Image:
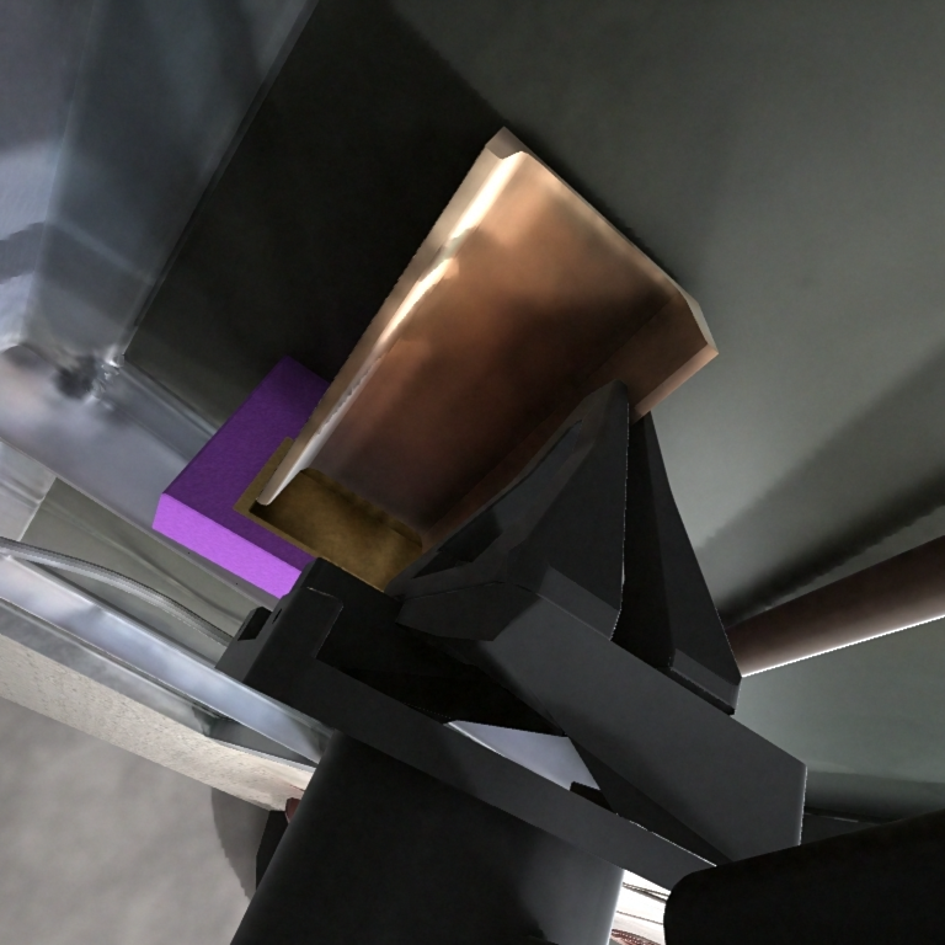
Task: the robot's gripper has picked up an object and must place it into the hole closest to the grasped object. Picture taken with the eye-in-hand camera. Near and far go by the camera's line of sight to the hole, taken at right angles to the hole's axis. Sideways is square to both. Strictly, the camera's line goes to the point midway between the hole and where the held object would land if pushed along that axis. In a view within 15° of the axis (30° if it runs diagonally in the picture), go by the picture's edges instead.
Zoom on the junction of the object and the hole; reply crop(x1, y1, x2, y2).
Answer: crop(170, 140, 700, 670)
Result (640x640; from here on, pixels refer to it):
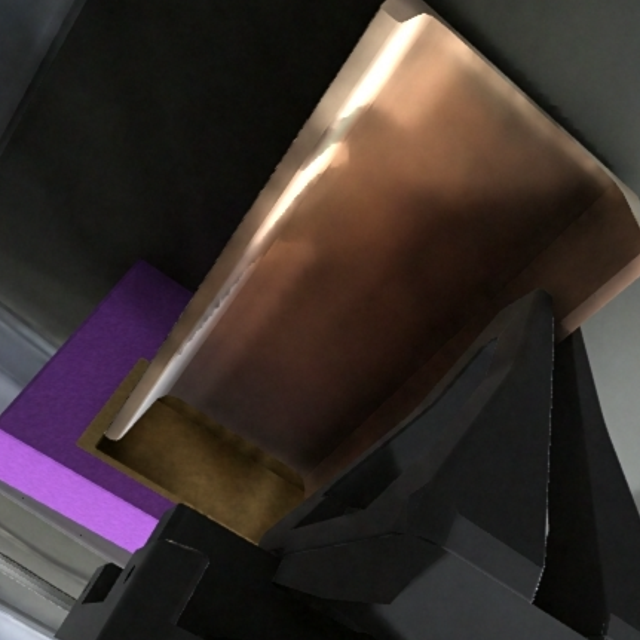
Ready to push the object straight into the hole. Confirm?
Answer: No. Swing the object's back end 3° toward the bottom of the picture and 11° nearer to the camera, pivoting on its leading end. Then guide it straight in.
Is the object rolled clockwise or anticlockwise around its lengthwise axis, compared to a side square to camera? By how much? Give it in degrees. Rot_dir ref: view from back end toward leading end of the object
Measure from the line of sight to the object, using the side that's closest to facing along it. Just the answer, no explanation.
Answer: anticlockwise, 12°
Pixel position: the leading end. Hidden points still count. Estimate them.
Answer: (227, 459)
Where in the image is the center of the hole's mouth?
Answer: (221, 466)
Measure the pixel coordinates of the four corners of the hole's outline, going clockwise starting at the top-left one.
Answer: (150, 369), (327, 482), (292, 564), (93, 447)
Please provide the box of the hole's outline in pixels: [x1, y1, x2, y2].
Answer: [93, 369, 327, 564]
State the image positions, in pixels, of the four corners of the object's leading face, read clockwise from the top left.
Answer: (151, 368), (327, 479), (305, 553), (103, 434)
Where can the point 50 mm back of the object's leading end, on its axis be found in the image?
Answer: (315, 359)
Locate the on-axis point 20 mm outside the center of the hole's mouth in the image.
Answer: (246, 440)
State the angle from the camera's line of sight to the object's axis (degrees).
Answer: 43°
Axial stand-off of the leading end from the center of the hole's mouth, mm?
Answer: 5.6 mm
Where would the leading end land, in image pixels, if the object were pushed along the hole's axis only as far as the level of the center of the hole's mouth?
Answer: (220, 466)
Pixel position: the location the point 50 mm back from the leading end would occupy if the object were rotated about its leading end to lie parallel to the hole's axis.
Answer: (302, 384)
